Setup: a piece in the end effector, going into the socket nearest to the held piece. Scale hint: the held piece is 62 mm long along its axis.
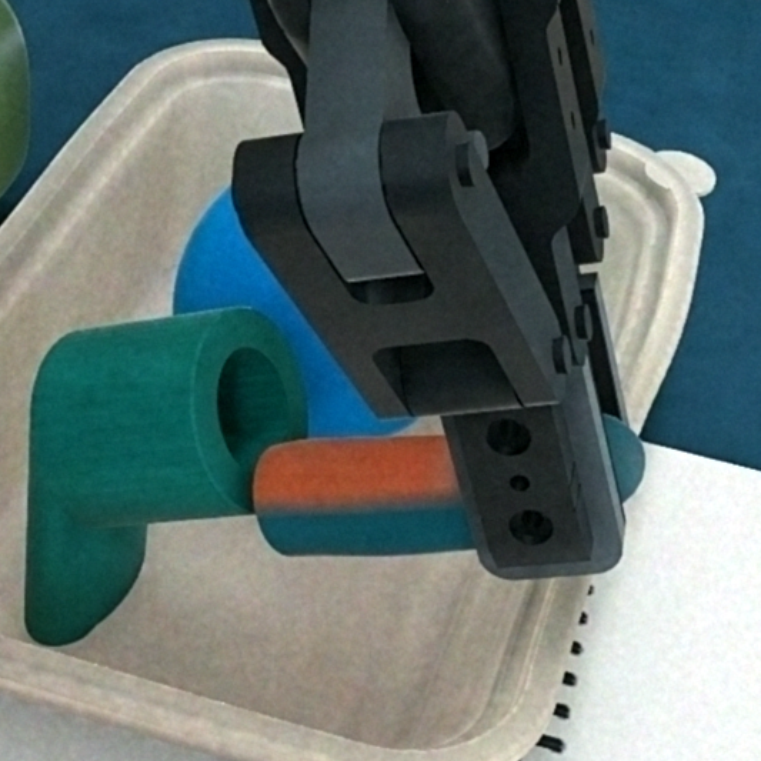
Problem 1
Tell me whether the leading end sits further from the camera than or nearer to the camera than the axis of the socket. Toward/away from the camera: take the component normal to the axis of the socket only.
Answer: further

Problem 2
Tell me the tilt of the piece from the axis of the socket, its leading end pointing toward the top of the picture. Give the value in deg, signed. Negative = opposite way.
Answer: +1

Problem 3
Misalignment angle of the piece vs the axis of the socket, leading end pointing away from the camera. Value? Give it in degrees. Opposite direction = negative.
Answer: -1

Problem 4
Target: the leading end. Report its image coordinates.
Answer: (283, 499)

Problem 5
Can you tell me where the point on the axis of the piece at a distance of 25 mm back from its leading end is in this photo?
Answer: (418, 488)

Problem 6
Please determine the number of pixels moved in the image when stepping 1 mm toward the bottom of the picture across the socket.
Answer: 6.1

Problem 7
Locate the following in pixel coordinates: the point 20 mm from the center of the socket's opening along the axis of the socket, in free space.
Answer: (358, 397)

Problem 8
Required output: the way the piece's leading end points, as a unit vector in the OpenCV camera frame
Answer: [-0.89, 0.12, 0.45]

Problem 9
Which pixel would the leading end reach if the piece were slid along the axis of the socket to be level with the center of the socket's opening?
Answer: (266, 500)

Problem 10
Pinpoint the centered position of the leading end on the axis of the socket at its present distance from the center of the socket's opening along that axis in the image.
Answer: (270, 407)
